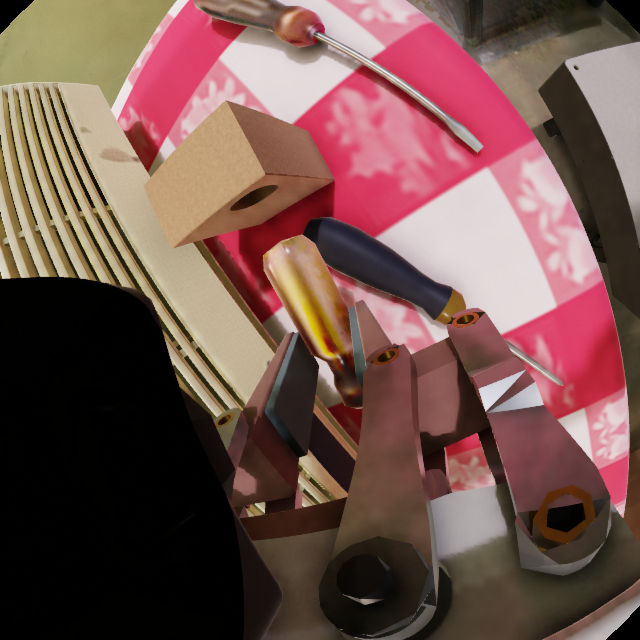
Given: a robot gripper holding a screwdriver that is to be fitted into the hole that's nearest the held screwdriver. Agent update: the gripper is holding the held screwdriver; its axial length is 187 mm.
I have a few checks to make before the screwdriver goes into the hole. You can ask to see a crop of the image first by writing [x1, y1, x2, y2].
[140, 150, 410, 420]
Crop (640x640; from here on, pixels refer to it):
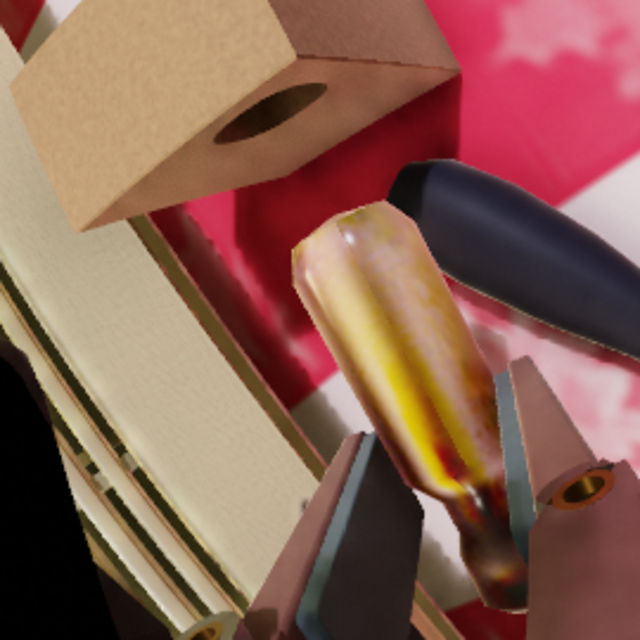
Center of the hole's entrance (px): [271, 113]
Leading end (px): [333, 215]
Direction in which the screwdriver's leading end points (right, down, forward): [-0.47, -0.86, -0.20]
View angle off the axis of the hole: 76 deg
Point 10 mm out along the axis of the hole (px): [293, 156]
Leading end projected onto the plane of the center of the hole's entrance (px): [271, 94]

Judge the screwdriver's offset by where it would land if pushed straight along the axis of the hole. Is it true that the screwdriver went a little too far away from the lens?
No
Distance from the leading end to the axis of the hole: 12.9 mm
